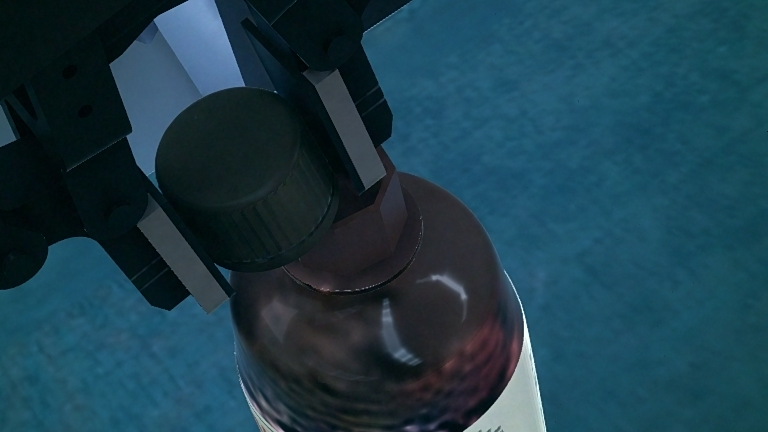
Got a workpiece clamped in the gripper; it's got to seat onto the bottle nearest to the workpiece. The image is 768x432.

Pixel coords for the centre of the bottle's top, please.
(331, 176)

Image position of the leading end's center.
(264, 206)

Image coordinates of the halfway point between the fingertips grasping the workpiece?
(261, 198)

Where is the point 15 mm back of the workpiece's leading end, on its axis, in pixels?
(235, 161)

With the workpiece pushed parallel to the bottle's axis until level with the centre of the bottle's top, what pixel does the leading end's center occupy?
(269, 219)

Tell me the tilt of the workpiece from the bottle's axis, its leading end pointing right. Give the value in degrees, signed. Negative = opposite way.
8

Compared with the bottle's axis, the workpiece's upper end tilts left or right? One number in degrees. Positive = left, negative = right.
8

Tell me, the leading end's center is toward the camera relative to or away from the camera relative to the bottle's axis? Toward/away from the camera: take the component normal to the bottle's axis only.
toward

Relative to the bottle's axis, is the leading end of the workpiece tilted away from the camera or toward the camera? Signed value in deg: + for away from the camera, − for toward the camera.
-3

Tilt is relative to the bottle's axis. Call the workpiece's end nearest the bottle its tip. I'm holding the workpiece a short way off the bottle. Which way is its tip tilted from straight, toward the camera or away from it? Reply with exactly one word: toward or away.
toward
